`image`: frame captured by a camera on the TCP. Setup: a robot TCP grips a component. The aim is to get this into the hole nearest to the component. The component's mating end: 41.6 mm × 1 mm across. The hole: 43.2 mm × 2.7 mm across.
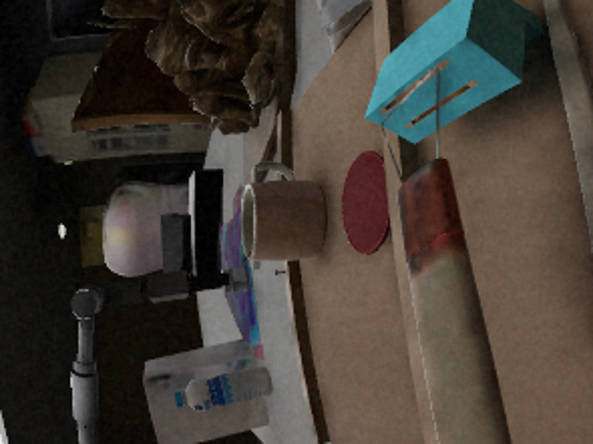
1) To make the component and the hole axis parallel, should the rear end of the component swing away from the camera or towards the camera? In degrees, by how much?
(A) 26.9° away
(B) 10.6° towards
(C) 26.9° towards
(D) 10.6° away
D
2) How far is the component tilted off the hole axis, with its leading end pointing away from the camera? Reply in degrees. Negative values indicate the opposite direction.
10.6
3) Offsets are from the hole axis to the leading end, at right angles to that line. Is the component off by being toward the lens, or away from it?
Toward the lens, 3.2 mm.
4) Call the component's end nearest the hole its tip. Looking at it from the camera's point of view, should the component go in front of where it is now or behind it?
behind
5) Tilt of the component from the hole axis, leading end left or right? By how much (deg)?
15.6° left
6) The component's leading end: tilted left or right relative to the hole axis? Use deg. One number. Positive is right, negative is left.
-15.6
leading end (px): (407, 95)
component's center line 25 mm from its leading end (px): (413, 133)
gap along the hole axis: 7.1 mm
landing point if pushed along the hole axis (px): (410, 84)
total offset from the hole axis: 3.3 mm
